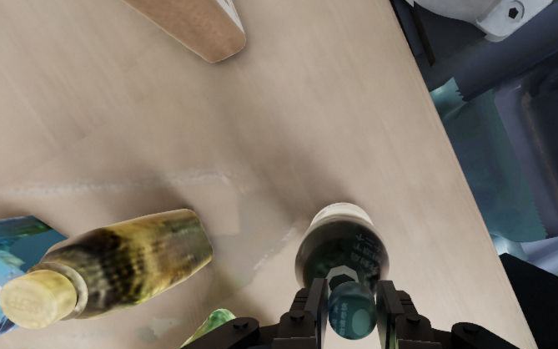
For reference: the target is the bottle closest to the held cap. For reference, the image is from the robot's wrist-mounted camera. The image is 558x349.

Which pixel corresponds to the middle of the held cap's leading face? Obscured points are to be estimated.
(351, 303)
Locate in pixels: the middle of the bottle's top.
(342, 288)
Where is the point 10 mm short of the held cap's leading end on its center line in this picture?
(352, 313)
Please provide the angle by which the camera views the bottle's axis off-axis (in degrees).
20
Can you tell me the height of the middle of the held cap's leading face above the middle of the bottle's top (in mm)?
13.9
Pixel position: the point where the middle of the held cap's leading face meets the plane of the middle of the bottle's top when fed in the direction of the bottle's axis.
(351, 293)
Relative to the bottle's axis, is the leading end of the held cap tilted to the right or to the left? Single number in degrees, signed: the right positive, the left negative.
0
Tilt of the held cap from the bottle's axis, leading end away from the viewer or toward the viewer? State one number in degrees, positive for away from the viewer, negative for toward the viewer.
-4
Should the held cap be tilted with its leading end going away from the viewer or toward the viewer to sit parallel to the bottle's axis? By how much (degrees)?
4 deg away
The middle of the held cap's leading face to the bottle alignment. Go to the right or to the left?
Left
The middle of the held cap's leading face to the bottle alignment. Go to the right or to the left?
Left
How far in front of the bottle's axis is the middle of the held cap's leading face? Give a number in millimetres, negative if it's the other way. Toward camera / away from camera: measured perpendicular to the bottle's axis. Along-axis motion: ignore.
-3.2
